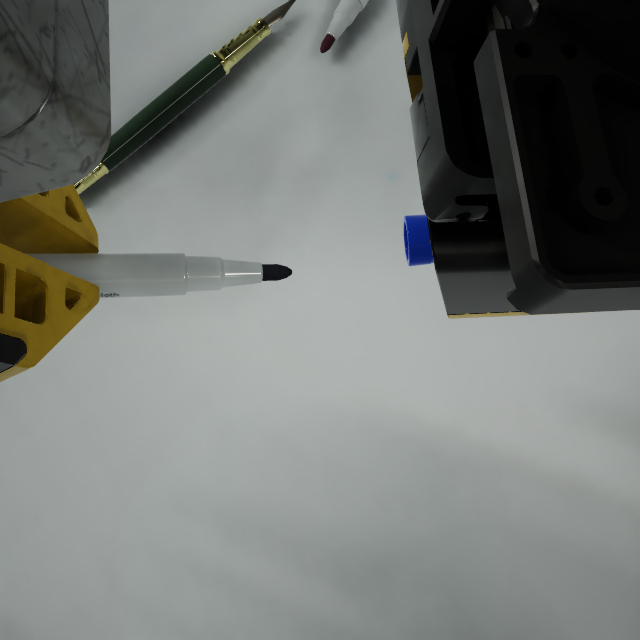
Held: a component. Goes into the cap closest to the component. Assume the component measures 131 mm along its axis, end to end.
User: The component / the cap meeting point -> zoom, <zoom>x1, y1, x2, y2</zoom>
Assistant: <zoom>160, 90, 470, 400</zoom>
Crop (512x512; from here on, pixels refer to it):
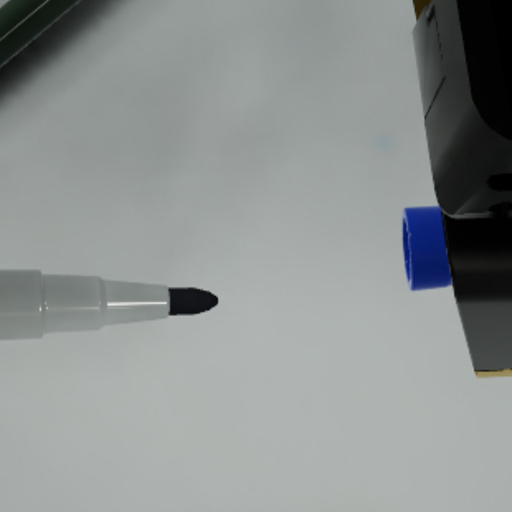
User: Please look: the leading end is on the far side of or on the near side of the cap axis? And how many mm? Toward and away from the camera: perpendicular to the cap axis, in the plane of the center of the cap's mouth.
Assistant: Hard to tell from this view: somewhere between 5.0 mm to the near side and 9.0 mm to the far side. I'd look again from closer, or from another side.
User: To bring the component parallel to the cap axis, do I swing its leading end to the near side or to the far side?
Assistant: Near side
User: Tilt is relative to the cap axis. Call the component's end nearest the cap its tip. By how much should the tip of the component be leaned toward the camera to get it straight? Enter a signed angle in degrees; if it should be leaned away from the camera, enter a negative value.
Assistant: 15°
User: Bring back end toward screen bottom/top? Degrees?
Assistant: Toward screen bottom, 4°
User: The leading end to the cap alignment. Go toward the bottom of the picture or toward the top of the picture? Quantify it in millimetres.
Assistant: 5.4 mm up
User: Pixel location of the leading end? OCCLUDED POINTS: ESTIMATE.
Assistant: (217, 300)
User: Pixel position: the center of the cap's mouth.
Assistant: (406, 249)
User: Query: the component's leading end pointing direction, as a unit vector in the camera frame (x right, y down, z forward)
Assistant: [0.97, -0.04, 0.22]
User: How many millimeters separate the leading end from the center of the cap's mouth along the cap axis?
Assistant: 32.0 mm
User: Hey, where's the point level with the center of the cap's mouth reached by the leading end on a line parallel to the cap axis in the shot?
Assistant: (408, 282)
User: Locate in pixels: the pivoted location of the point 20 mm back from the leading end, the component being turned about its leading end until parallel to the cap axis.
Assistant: (100, 311)
